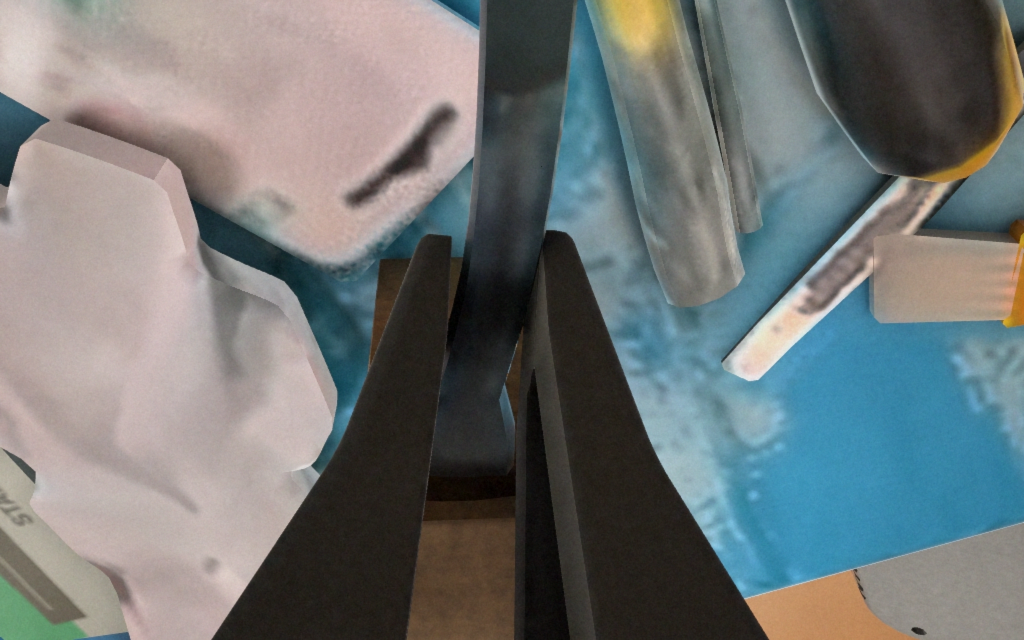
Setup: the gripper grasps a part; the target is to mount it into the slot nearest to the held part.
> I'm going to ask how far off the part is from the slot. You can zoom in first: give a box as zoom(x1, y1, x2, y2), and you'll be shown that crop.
zoom(220, 110, 750, 640)
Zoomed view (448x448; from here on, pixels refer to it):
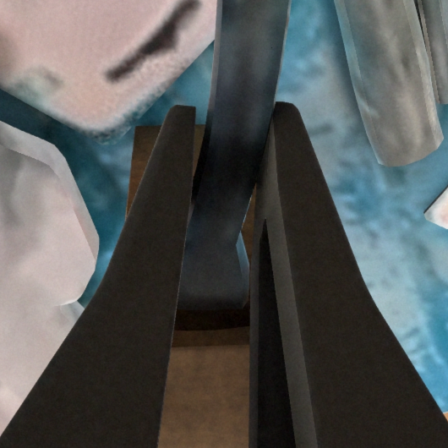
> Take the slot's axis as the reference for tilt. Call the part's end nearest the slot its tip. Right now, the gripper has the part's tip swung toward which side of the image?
Left
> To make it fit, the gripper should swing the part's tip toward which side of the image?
Right
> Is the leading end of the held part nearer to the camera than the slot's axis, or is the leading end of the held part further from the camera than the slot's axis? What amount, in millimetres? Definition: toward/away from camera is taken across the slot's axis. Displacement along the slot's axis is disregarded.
0.1 mm further
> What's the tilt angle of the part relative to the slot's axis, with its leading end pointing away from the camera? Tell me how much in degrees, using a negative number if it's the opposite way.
21
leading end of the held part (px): x=199, y=296
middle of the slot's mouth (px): x=202, y=311
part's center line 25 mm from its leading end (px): x=208, y=214
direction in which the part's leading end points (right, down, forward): [-0.10, 0.61, 0.79]
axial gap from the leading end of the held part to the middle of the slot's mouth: 3.5 mm
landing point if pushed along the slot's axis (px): x=199, y=311
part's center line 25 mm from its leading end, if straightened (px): x=195, y=174
